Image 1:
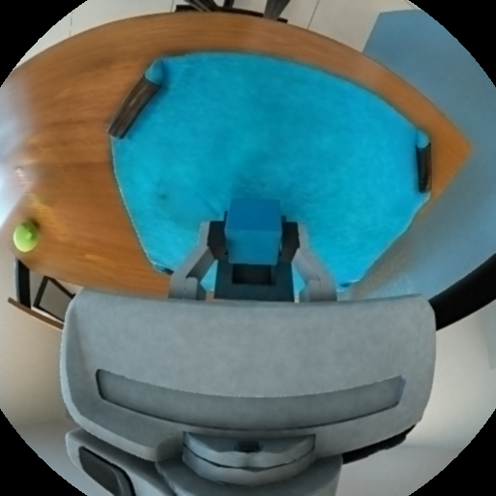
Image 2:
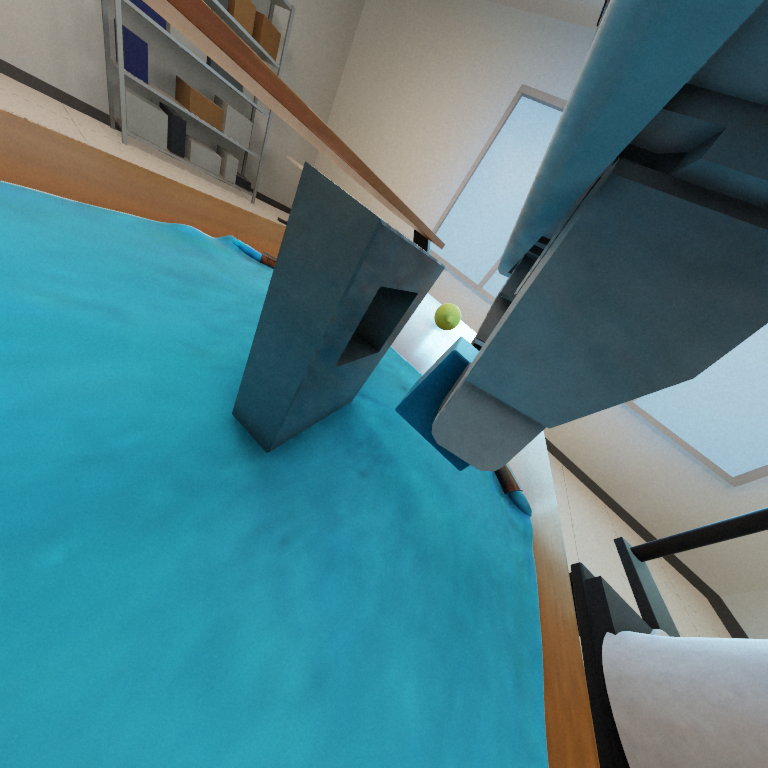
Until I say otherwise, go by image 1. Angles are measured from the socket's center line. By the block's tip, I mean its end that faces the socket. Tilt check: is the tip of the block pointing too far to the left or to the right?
right

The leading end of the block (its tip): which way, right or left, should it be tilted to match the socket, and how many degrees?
Left, 5°

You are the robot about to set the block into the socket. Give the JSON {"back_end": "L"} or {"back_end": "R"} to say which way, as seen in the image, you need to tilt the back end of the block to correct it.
{"back_end": "R"}

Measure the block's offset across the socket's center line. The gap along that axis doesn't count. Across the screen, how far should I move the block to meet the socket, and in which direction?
2.4 mm to the right

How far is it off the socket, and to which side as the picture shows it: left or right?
2.4 mm to the left

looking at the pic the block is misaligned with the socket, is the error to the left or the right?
to the left

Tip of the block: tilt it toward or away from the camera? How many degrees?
Away, 2°
